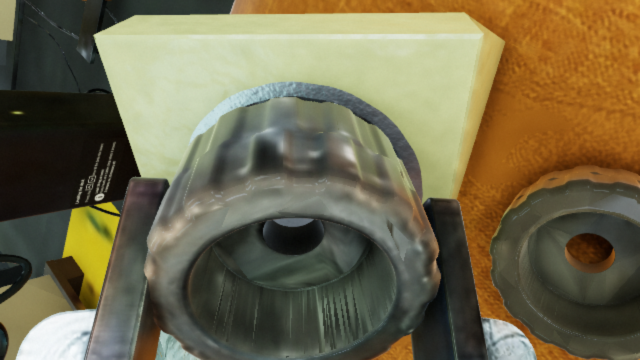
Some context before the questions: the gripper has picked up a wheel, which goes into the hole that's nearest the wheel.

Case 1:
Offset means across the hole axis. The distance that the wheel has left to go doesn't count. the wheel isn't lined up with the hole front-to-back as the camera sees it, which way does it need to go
back, away from the camera
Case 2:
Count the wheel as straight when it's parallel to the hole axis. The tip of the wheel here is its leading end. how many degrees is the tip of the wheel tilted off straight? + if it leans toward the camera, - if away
-2.5°
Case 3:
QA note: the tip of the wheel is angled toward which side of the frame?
Left
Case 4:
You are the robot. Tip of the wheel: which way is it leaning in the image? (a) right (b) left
b
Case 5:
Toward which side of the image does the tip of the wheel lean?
Left
